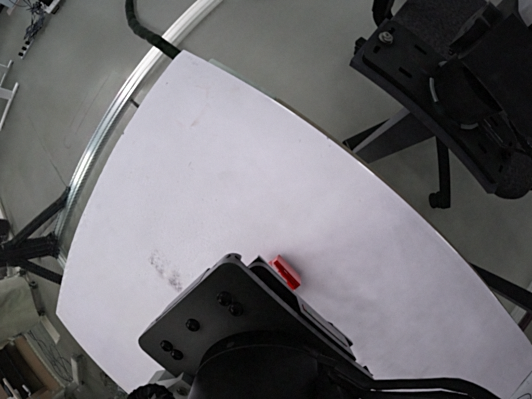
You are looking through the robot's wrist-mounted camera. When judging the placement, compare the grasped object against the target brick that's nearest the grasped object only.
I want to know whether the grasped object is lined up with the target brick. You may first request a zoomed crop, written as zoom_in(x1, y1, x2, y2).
zoom_in(230, 230, 330, 330)
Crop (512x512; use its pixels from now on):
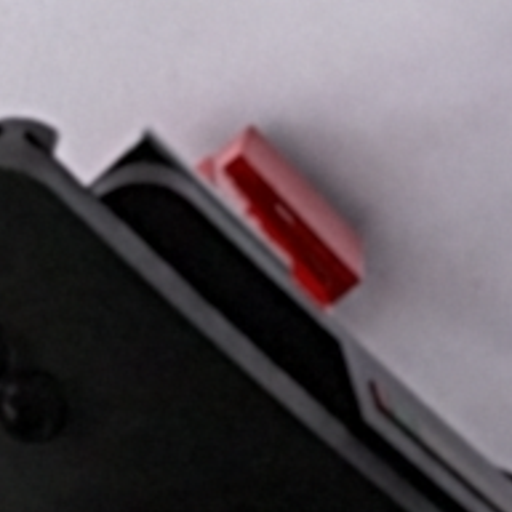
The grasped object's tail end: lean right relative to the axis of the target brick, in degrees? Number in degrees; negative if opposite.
10
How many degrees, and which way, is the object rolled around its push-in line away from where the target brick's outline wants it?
6° clockwise.
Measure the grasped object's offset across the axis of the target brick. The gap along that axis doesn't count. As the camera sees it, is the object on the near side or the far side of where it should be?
the near side
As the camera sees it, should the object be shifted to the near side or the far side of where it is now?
the far side
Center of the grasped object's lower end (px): (193, 278)
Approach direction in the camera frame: [0.16, -0.04, 0.99]
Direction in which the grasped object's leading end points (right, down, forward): [-0.02, -0.06, 1.00]
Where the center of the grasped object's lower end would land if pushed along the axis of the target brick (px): (200, 260)
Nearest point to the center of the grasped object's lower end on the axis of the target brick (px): (226, 296)
